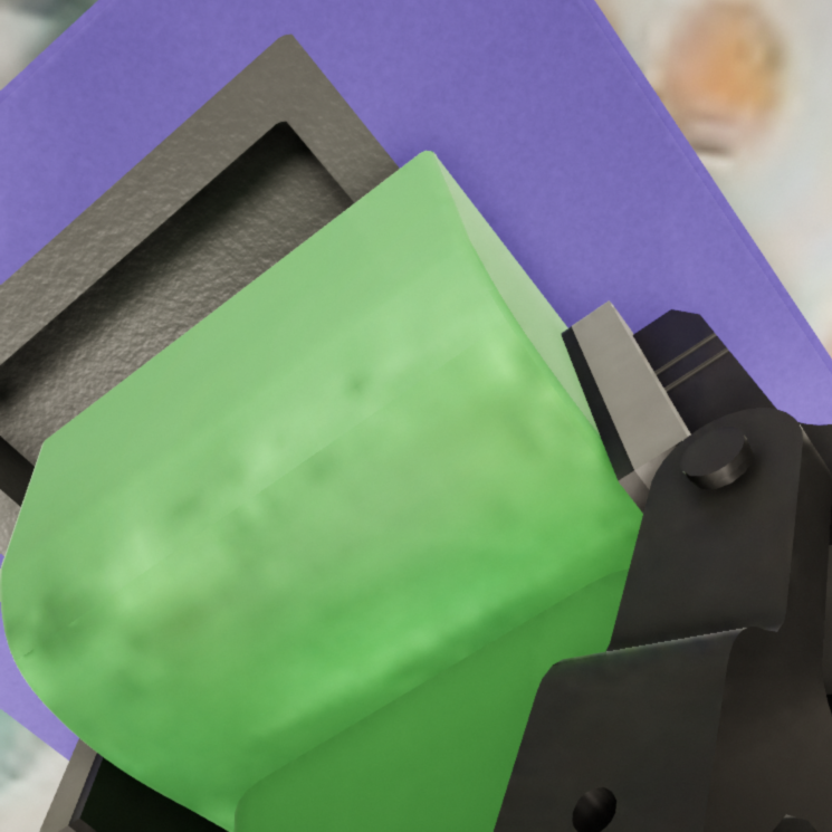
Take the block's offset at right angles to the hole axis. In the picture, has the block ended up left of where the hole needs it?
No

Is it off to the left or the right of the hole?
right

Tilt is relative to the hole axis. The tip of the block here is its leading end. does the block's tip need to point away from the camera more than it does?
yes

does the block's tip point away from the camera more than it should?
no

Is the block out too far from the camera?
No
